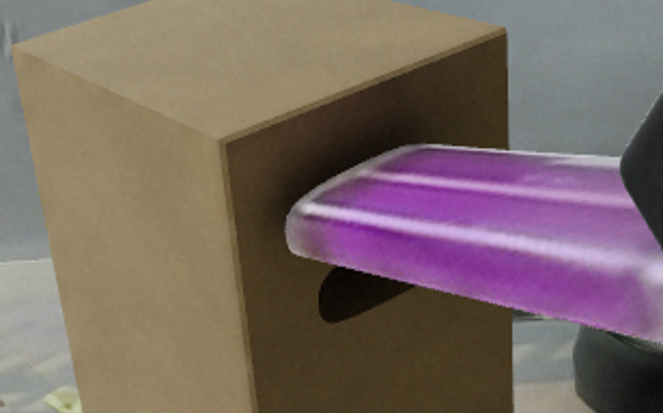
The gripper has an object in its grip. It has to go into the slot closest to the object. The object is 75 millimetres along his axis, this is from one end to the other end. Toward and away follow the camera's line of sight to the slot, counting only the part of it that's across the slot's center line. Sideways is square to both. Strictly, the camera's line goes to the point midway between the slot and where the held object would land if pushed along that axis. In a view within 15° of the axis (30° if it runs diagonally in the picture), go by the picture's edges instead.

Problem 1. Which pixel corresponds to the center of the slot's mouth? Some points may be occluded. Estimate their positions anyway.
(395,264)
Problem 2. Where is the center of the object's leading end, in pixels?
(359,197)
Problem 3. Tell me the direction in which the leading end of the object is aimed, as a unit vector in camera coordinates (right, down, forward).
[-0.47, -0.05, 0.88]
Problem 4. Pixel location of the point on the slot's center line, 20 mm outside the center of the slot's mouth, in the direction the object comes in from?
(525,329)
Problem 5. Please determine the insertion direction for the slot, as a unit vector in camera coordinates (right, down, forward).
[-0.49, -0.26, 0.83]
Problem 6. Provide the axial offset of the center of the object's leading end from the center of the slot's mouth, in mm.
4 mm
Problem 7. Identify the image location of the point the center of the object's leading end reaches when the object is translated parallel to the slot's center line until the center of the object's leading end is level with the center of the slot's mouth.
(337,187)
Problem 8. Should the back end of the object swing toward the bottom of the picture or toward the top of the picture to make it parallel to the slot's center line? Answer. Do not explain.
down
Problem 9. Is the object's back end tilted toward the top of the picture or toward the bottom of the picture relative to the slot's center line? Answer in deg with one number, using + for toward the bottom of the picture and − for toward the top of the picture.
-10.8
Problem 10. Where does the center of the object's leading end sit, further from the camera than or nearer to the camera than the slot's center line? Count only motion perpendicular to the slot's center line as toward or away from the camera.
nearer
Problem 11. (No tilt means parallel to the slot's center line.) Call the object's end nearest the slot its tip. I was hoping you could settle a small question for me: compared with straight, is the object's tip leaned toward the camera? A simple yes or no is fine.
No
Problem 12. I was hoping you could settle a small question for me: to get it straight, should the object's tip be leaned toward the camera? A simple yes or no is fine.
Yes
